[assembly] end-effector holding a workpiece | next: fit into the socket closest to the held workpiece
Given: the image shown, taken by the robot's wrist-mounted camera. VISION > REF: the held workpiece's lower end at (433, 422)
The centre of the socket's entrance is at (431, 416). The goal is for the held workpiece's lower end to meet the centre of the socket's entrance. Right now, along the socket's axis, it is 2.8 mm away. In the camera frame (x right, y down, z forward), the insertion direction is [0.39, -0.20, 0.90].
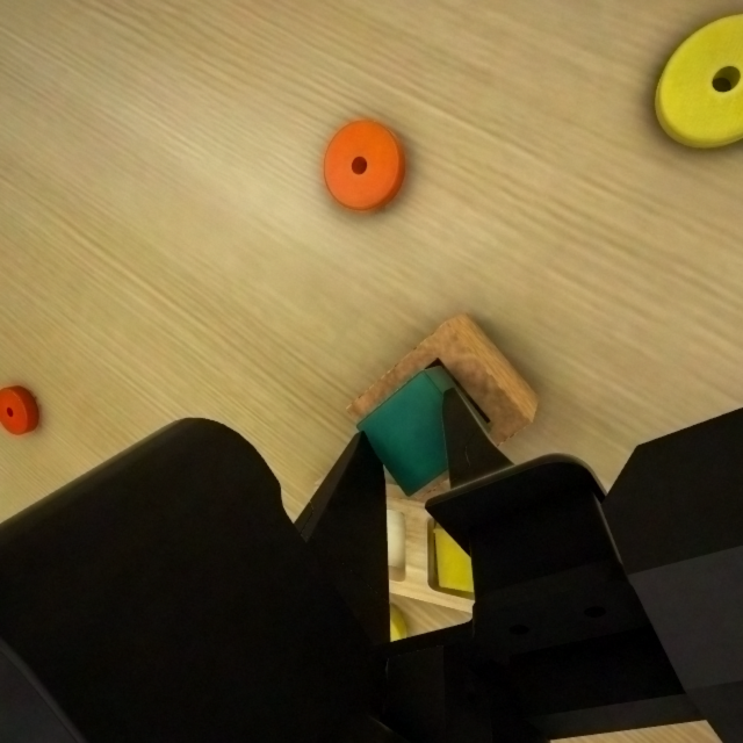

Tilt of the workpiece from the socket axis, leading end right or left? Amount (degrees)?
0.1° left
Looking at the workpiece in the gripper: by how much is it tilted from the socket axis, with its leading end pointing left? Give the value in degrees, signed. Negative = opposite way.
0.1
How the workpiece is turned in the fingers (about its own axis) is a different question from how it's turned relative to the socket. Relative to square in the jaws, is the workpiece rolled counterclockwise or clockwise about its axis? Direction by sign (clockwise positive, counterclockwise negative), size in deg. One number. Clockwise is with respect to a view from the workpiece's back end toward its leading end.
-12.3
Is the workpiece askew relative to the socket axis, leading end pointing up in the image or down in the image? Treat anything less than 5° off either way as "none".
down
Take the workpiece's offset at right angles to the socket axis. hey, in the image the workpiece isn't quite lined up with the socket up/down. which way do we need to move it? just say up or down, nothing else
up
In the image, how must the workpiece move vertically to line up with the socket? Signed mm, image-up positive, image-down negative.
+1.3 mm
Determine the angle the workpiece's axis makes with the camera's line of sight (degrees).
18.8
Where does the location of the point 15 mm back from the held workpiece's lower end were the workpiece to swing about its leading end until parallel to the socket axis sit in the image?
(422, 434)
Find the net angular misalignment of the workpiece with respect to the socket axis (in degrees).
7.1
